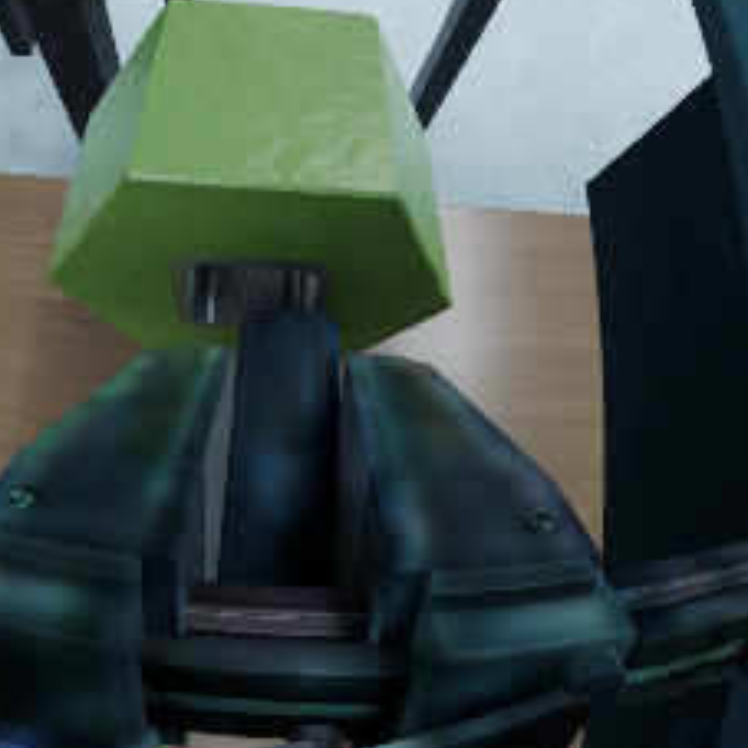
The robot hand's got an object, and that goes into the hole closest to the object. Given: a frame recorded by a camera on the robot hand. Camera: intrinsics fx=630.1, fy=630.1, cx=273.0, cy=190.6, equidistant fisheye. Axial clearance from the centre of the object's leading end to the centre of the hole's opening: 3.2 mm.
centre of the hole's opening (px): x=250, y=298
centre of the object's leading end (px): x=289, y=328
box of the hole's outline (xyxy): [186, 261, 322, 328]
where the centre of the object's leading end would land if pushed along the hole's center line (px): x=289, y=310
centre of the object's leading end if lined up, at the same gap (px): x=249, y=316

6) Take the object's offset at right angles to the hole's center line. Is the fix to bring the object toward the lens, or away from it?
Toward the lens, 3.9 mm.

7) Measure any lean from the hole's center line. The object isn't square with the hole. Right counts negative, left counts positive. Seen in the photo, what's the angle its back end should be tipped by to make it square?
-2°

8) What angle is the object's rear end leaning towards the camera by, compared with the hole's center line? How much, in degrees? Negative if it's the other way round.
7
